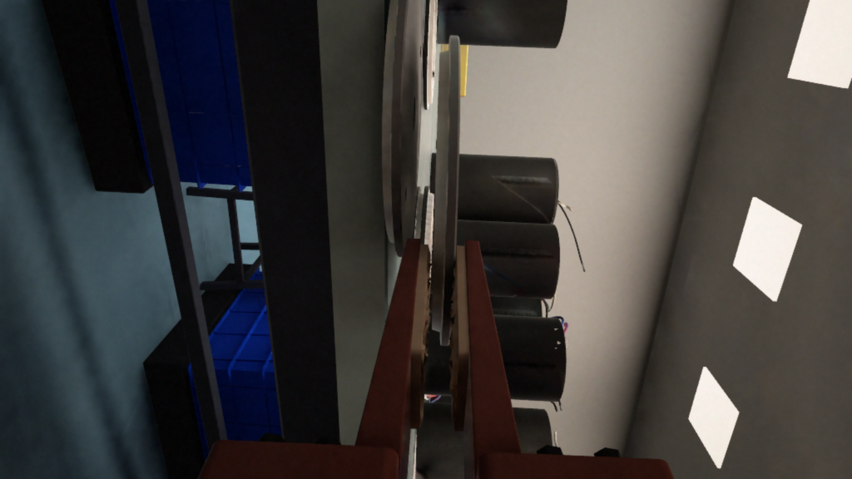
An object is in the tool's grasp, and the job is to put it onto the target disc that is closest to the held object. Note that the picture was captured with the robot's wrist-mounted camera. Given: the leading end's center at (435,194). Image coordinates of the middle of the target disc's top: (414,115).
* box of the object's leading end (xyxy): [431, 51, 439, 330]
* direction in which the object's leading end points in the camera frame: [-1.00, -0.03, 0.02]
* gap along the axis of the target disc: 8.4 mm
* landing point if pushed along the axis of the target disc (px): (409,192)
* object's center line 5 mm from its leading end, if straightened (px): (451,194)
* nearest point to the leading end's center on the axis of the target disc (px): (439,116)
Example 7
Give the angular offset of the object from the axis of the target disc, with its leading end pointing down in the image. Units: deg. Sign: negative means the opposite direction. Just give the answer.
1
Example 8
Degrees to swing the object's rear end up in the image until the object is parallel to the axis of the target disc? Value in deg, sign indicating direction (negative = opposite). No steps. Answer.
-1
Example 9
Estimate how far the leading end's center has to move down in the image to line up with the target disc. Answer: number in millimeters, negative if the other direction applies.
-24.9
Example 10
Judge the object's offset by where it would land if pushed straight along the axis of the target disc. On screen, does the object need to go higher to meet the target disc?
Yes
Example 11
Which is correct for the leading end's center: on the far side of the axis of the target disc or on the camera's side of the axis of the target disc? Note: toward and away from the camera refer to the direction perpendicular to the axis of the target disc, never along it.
camera's side
